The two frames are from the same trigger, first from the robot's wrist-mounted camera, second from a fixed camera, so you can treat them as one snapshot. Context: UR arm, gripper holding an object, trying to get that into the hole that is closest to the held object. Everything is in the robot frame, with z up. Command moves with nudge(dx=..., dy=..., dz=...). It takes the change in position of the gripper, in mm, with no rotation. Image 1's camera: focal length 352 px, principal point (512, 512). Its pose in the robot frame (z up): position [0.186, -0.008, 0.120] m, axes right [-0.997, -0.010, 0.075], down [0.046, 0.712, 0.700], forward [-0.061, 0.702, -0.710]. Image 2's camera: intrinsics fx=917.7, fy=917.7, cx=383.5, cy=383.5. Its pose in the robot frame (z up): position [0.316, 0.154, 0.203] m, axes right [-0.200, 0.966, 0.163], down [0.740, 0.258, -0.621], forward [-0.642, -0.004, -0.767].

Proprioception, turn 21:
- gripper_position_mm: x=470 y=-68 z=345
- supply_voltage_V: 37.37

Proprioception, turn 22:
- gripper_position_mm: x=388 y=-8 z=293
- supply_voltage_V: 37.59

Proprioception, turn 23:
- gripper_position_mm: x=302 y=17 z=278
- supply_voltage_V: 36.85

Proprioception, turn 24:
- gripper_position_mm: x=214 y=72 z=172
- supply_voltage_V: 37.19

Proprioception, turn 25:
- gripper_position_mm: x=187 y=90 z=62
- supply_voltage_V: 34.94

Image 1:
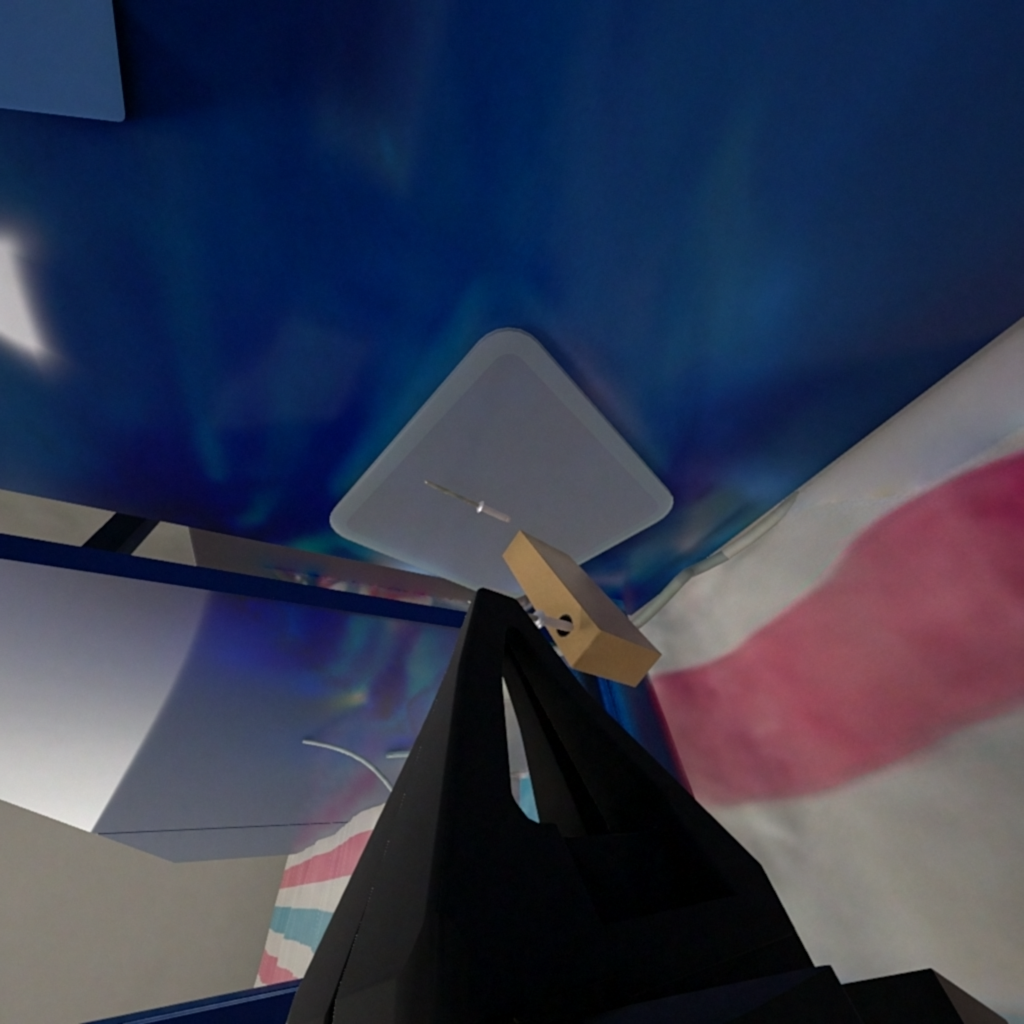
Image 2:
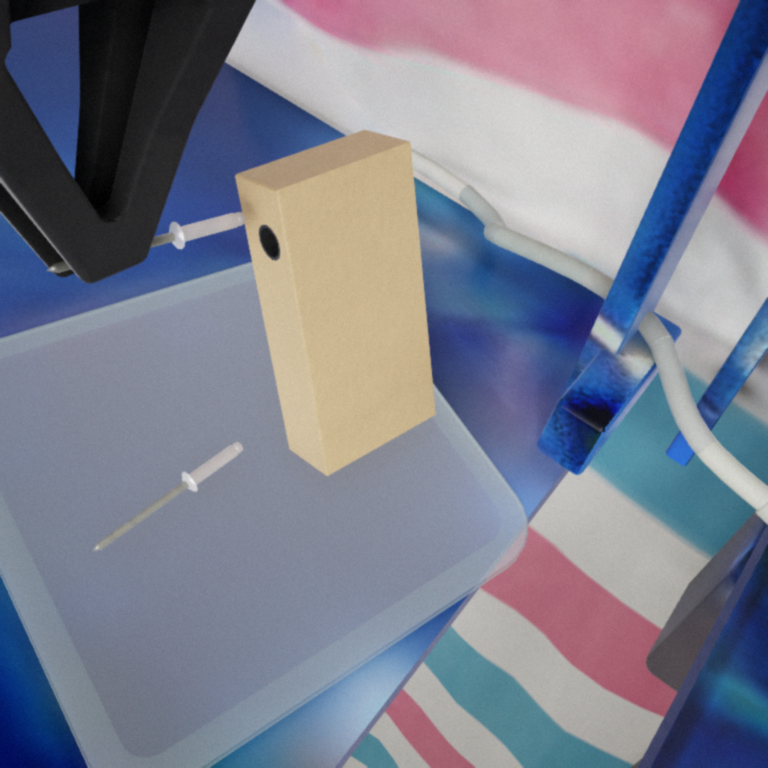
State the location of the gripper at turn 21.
x=470 y=-68 z=345

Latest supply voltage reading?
34.94 V
